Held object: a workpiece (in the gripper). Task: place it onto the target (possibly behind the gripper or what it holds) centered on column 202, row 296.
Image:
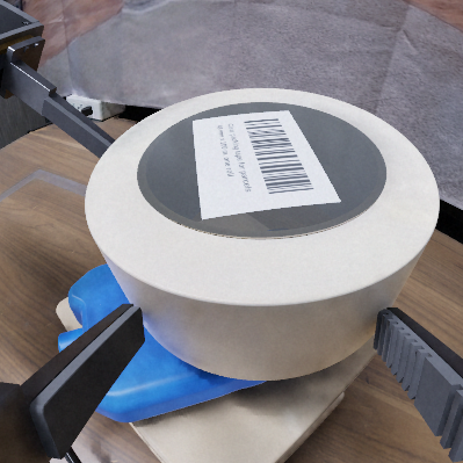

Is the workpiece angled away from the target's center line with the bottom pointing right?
yes
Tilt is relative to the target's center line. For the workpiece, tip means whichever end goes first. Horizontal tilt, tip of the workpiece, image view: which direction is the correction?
Left
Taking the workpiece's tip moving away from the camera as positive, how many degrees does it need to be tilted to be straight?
-6°
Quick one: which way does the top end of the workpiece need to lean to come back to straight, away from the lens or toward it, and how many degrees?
Away from the lens, 6°
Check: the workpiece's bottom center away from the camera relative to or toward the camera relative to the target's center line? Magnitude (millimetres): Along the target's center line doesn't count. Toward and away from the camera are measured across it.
6.7 mm away
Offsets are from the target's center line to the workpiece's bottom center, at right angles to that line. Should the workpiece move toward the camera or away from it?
toward
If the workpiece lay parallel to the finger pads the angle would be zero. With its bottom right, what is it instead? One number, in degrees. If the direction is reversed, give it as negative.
1
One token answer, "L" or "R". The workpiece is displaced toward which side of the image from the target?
R
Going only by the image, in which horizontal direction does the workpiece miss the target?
Rightward
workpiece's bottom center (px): [261, 247]
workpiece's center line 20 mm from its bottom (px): [261, 212]
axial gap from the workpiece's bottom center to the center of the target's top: 27.3 mm
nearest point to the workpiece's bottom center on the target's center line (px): [201, 254]
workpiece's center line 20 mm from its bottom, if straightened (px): [268, 209]
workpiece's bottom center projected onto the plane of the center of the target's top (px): [255, 288]
